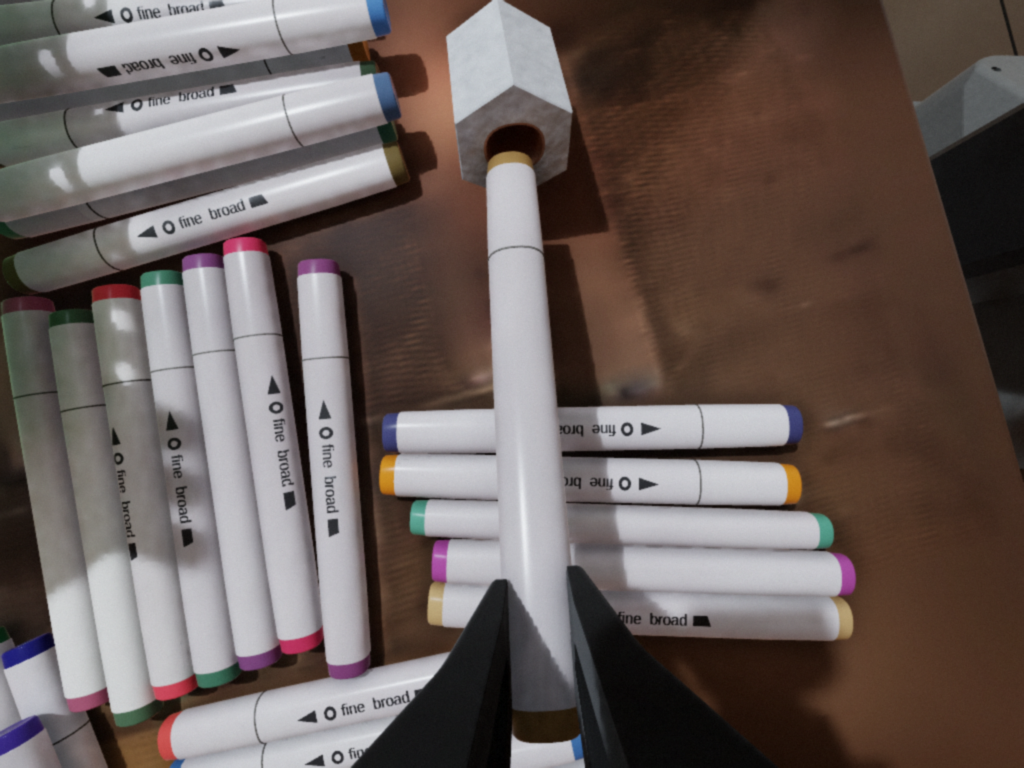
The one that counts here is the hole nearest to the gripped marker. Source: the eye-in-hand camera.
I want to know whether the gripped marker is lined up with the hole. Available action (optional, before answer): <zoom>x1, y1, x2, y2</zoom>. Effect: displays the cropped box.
<zoom>380, 70, 610, 300</zoom>
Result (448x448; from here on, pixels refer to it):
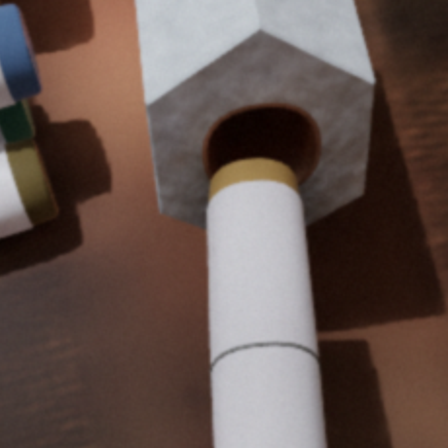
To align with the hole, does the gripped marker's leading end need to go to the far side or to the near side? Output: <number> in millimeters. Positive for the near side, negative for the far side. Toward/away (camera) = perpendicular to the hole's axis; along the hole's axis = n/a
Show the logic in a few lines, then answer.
Leading end at (253, 186), hole at (261, 152)
Gap along the axis ≈ 1.9 mm
Pushed straight in, it lands at (252, 178)
Its miss has a component of 23.3 px to the far side
Scale that way ≈ 5.37 px/mm
Offset = 23.3 / 5.37 = 4.3 mm
Final answer: +4.3
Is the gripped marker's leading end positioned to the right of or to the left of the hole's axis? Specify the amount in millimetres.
left, 2.3 mm
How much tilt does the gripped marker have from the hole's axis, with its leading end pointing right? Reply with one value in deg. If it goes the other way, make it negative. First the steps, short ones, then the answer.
Leading end at (253, 186)
30 mm back along its center line: (263, 339)
If it were straight, that would be at (276, 325)
The difference has a component of 15.5 px left
At about 6.72 px/mm, that's 15.5 / 6.72 = 2.3 mm
Its back end leans asin(2.3 / 30) = 4° that way, so its leading end points right
Final answer: +4
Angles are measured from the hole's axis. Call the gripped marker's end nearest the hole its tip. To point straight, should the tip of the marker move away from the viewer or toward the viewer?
away
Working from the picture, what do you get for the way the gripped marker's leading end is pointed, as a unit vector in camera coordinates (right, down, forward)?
[-0.05, -0.93, 0.37]
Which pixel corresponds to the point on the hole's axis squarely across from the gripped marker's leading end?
(263, 160)
